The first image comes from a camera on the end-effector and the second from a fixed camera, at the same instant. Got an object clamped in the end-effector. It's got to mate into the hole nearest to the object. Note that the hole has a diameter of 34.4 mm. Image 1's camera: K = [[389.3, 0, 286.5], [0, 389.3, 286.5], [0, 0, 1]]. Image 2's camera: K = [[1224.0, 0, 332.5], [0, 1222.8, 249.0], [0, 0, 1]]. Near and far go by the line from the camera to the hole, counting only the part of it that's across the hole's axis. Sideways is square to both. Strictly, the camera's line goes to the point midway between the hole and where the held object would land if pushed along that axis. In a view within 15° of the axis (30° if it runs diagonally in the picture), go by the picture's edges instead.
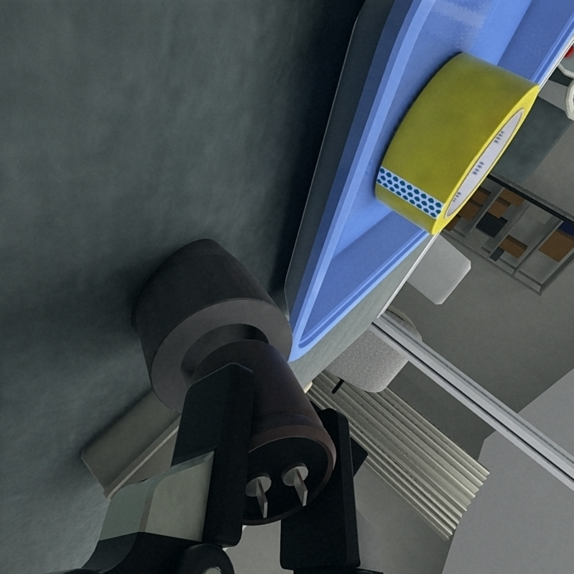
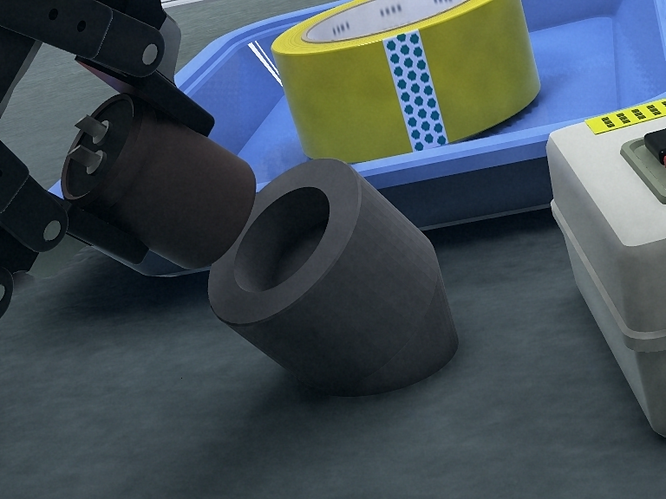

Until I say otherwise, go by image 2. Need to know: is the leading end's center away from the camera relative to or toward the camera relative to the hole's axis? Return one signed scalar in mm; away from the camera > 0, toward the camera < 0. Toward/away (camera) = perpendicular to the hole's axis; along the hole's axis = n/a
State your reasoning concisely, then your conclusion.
Image 2: leading end at (216, 215), hole at (280, 238)
Image 1: leading end at (239, 380), hole at (227, 361)
Let g be the gap along the axis, d the offset away from image 2's camera, and s the offset downward in image 2
s ≈ 6.3 mm
In image 2 it looks 17.0 mm out along the axis: 0.85 g + 0.52 d - 0.01 s = 17.0
In image 1 it looks 0.9 mm across the axis (right is positive): 0.92 d - 0.4 s = 0.9
Solving: g = 17.8 mm, d = 3.7 mm
Final answer: 3.7

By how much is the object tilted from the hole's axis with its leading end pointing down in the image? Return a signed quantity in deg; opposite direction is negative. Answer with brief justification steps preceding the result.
Leading end at (216, 215)
30 mm back along its center line: (126, 163)
If it were straight, that would be at (135, 149)
The difference has a component of 16.9 px down in the image
At about 3.96 px/mm, that's 16.9 / 3.96 = 4.3 mm
Its back end leans asin(4.3 / 30) = 8° that way, so its leading end points up in the image
Final answer: -8
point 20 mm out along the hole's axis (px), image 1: (245, 400)
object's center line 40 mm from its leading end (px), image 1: (278, 485)
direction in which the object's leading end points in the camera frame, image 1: [-0.34, -0.43, 0.84]
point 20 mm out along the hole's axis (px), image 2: (230, 196)
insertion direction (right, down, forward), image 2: [0.63, 0.55, 0.55]
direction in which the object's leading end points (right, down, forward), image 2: [0.71, 0.43, 0.56]
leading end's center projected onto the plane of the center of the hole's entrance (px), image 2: (260, 251)
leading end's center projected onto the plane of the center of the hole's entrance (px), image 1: (223, 347)

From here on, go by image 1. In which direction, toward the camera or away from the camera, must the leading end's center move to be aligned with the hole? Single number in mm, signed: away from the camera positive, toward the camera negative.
7.3
